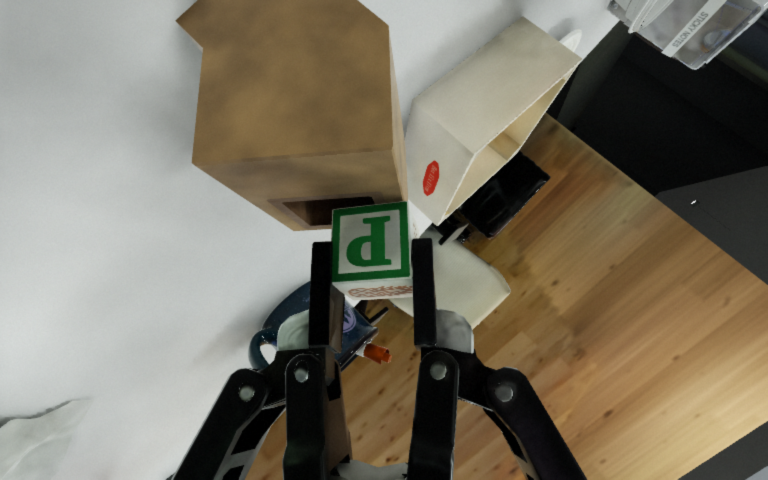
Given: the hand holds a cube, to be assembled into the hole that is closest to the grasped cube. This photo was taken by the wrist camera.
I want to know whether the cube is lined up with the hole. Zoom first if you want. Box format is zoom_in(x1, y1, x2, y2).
zoom_in(270, 90, 570, 390)
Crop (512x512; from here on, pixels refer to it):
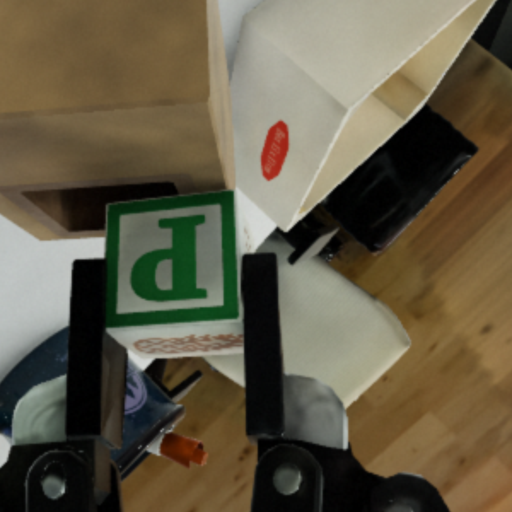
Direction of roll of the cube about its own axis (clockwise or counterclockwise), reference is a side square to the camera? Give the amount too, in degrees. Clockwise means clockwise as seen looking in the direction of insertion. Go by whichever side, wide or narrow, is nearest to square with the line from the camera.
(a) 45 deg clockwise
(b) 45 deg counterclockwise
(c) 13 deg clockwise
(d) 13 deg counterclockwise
d
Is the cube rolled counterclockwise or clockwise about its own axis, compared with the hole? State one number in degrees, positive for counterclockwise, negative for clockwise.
6
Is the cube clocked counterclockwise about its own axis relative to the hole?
yes
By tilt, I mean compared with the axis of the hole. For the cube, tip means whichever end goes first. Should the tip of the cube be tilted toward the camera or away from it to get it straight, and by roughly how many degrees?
Toward the camera, 8°
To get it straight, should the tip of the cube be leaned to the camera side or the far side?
Lean it 8° to the camera side.
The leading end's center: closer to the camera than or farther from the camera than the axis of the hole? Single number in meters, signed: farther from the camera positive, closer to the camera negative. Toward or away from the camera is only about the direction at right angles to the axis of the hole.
0.0013
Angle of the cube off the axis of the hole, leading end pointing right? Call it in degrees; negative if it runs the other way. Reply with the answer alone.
1
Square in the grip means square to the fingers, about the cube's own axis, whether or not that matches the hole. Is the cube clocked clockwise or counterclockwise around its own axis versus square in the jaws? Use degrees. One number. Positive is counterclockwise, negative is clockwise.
5
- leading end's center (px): (185, 221)
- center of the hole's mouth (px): (114, 209)
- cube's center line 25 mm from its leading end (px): (186, 323)
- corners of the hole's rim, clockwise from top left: (18, 191), (172, 181), (193, 224), (68, 232)
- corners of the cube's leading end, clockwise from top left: (105, 201), (236, 186), (254, 239), (144, 250)
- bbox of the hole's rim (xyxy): [18, 181, 193, 232]
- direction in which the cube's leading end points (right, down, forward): [-0.01, -0.93, 0.37]
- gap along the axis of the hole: 0.0027 m
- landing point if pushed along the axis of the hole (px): (185, 210)
